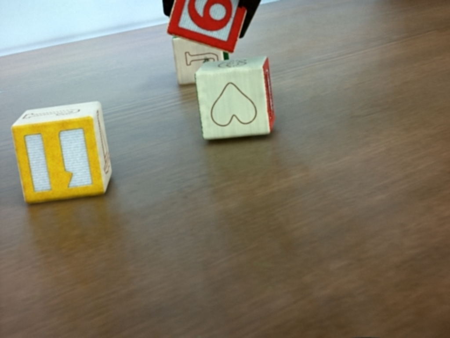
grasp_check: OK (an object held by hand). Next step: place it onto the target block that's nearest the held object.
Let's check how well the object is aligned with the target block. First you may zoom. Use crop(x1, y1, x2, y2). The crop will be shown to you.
crop(100, 0, 350, 250)
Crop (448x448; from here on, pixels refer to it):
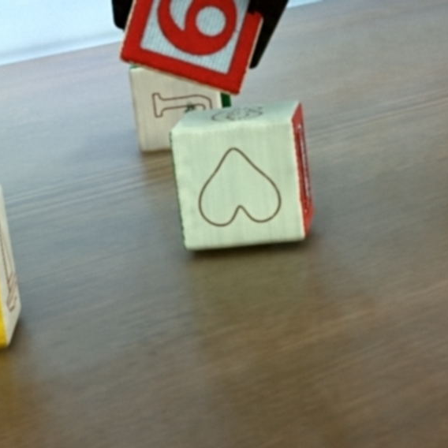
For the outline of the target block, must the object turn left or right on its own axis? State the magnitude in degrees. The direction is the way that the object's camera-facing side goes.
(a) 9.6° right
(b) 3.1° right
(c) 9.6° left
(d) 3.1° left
c
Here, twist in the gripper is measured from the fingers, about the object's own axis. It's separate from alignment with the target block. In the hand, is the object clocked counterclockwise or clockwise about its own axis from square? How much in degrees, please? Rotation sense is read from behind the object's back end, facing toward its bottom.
9.3° counterclockwise
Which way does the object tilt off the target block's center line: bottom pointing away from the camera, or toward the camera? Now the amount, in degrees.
6.9° toward
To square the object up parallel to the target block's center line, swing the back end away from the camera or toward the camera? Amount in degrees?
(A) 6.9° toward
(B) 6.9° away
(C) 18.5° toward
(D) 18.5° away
A
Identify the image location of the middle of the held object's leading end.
(176, 78)
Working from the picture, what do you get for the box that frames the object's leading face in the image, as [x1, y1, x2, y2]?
[116, 60, 239, 98]
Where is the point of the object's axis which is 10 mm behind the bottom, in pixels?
(187, 38)
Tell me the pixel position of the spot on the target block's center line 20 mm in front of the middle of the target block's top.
(226, 32)
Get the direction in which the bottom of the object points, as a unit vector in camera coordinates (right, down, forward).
[-0.29, 0.95, 0.12]
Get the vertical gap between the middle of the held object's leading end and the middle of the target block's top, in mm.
10.7
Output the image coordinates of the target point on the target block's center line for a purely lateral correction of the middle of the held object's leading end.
(231, 70)
